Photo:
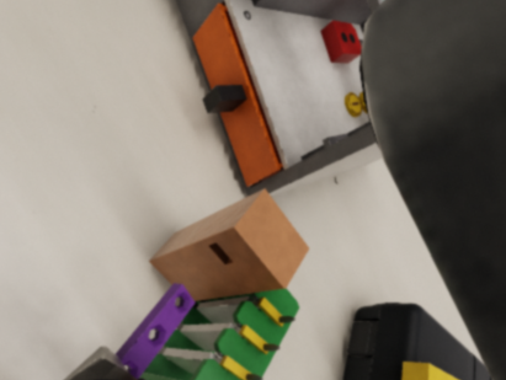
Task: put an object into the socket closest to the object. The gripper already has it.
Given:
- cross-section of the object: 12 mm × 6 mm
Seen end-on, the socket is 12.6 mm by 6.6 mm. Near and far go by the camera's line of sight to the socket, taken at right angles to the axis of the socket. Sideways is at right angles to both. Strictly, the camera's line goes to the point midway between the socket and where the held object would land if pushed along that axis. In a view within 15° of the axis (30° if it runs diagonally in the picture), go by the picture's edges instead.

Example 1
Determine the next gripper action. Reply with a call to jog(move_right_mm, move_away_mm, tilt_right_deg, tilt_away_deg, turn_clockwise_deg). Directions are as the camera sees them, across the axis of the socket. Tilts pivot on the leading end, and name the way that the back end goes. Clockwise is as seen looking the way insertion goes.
jog(2.1, -4.0, 0, 1, -17)
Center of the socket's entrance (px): (220, 253)
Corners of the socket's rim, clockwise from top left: (208, 245), (216, 242), (233, 262), (225, 264)
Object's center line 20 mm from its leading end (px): (157, 327)
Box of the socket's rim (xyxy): [208, 242, 233, 264]
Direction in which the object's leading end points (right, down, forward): [0.51, -0.69, 0.51]
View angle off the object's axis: 65.2°
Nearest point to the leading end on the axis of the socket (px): (190, 292)
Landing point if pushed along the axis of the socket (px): (214, 254)
